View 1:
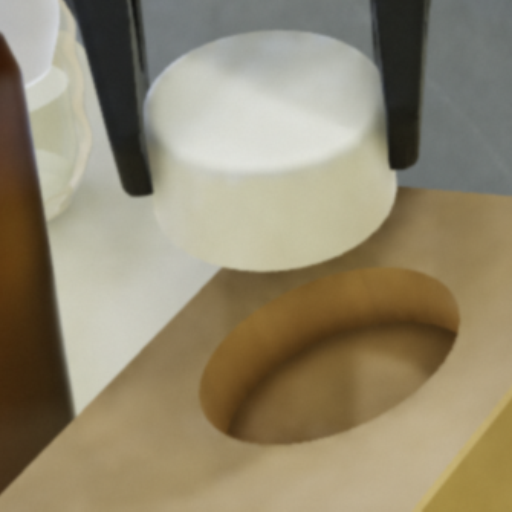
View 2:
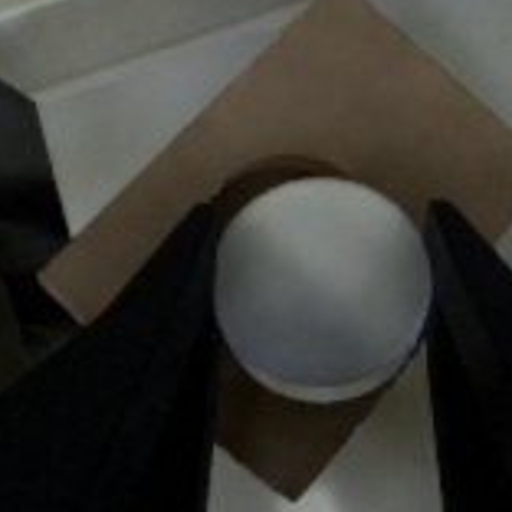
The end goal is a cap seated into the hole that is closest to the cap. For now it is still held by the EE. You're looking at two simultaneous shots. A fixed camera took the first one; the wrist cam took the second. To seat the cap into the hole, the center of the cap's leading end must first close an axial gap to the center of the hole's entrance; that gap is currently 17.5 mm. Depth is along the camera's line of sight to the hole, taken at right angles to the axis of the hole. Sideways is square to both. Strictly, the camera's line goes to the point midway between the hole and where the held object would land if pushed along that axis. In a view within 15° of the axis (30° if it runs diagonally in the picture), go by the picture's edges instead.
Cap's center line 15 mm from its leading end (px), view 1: (263, 95)
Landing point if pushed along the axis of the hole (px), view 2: (294, 312)
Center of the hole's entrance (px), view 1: (327, 351)
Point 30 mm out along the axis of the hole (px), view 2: (345, 213)
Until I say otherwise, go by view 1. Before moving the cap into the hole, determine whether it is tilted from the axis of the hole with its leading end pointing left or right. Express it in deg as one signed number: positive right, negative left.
-13.5
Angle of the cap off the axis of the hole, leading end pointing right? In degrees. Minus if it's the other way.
-13.5
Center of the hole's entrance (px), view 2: (295, 247)
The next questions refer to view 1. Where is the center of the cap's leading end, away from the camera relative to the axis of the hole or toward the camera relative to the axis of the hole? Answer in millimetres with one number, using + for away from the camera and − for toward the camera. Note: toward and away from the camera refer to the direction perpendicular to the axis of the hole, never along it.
11
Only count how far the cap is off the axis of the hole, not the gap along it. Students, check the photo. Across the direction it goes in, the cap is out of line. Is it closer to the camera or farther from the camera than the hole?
Farther
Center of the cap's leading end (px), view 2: (321, 303)
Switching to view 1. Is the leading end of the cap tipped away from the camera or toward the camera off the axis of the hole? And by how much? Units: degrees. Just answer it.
Away, 11.8°
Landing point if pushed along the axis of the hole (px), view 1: (322, 301)
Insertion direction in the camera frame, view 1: [0.38, 0.82, 0.43]
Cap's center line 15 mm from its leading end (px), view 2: (321, 276)
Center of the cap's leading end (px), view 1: (274, 192)
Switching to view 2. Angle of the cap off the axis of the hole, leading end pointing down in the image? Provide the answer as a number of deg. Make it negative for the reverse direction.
15.2
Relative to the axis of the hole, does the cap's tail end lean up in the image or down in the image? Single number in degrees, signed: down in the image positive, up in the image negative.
-15.2
